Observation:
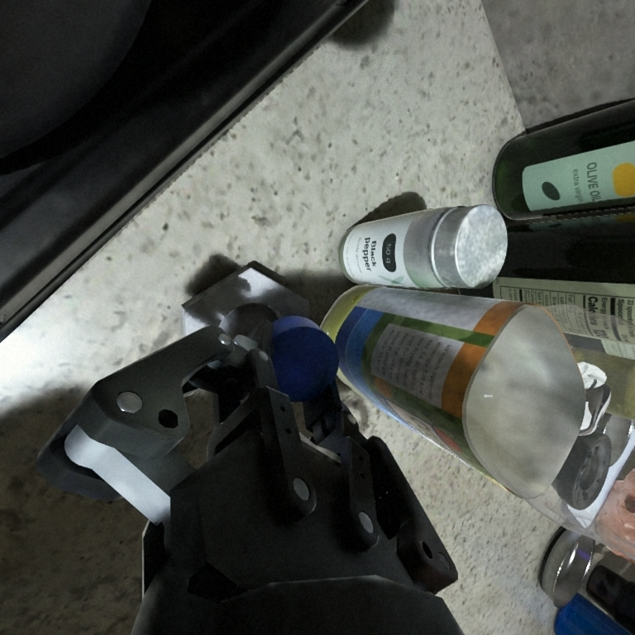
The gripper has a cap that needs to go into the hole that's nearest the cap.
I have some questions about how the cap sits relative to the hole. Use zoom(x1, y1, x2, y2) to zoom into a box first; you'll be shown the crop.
zoom(190, 270, 410, 490)
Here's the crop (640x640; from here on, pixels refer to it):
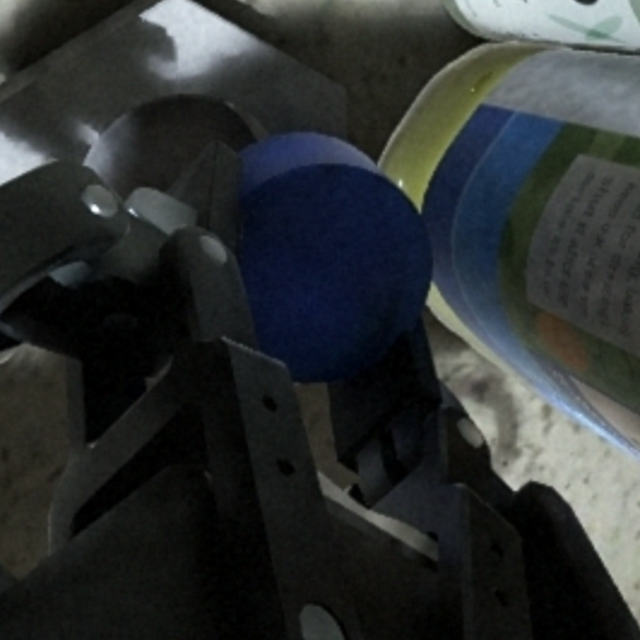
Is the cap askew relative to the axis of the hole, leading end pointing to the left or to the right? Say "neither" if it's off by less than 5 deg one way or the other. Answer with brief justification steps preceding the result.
Leading end at [296, 230]
20 mm back along its center line: [316, 267]
If it were straight, that would be at [339, 258]
The difference has a component of 21.7 px to the left
At about 4.98 px/mm, that's 21.7 / 4.98 = 4.4 mm
Its tail end leans asin(4.4 / 20) = 13° that way, so its leading end points to the right
=> Right
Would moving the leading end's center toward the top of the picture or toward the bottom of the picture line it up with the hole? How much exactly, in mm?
Up, 3.7 mm
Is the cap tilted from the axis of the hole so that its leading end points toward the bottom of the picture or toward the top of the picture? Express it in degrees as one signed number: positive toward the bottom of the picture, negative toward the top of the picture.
-3
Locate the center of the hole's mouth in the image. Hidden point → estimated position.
[186, 202]
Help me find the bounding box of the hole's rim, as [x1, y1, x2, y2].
[72, 94, 286, 308]
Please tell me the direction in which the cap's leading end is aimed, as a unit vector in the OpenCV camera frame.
[-0.27, -0.24, 0.93]
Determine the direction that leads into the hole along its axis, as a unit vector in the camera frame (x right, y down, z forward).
[-0.47, -0.16, 0.87]
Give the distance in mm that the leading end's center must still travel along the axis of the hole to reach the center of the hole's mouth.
18.5 mm
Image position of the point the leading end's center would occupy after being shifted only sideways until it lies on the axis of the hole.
[214, 224]
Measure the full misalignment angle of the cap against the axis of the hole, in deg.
13 deg
